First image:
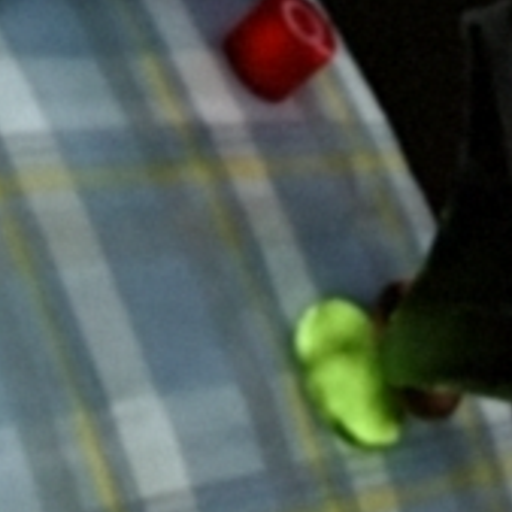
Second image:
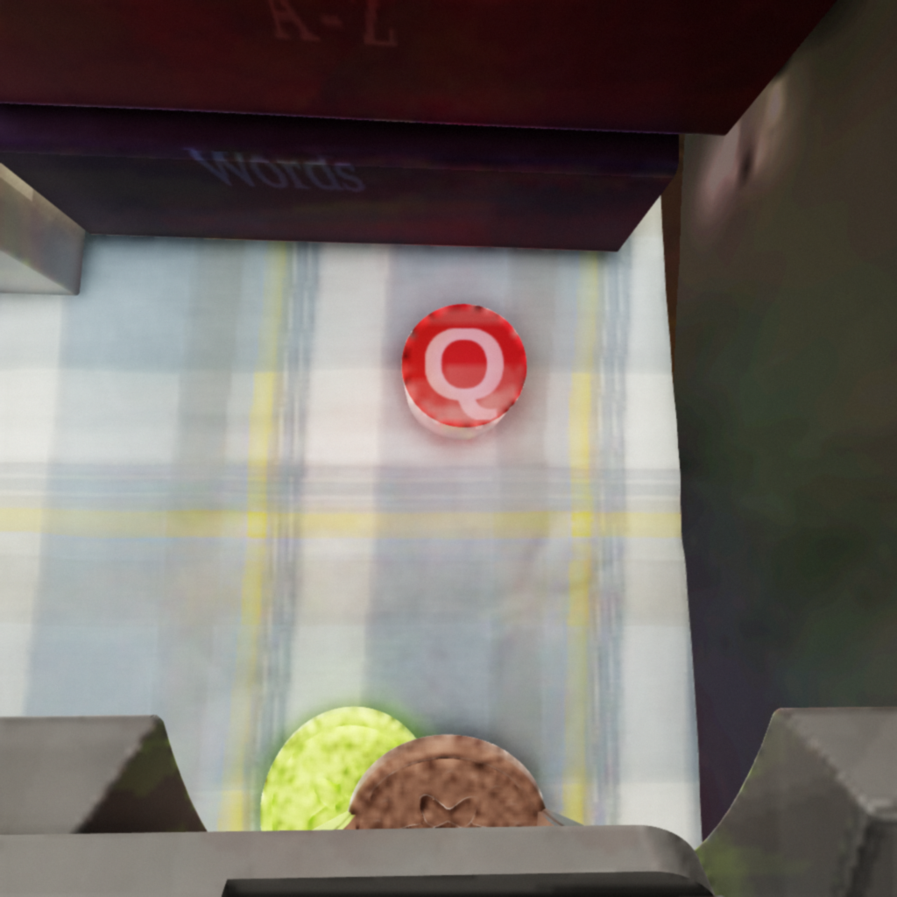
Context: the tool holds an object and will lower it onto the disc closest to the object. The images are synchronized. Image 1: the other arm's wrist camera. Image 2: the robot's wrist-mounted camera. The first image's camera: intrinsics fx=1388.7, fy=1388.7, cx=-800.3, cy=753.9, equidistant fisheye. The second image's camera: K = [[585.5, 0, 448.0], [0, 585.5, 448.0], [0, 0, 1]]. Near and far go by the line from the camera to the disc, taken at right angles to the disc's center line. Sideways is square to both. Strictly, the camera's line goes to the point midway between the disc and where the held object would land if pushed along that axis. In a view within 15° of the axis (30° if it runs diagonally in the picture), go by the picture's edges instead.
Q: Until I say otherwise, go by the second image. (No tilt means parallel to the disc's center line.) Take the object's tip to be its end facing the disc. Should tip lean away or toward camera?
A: away
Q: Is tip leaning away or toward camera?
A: toward
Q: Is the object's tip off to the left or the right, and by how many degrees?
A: The left, 2°
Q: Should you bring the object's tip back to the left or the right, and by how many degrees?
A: The right, 2°
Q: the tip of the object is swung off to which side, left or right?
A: left
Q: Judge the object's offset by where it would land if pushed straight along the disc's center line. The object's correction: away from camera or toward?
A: Away from the camera.
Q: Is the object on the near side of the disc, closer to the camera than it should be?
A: Yes
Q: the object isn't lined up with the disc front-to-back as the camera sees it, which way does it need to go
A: back, away from the camera
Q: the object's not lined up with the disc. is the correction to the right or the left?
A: to the left
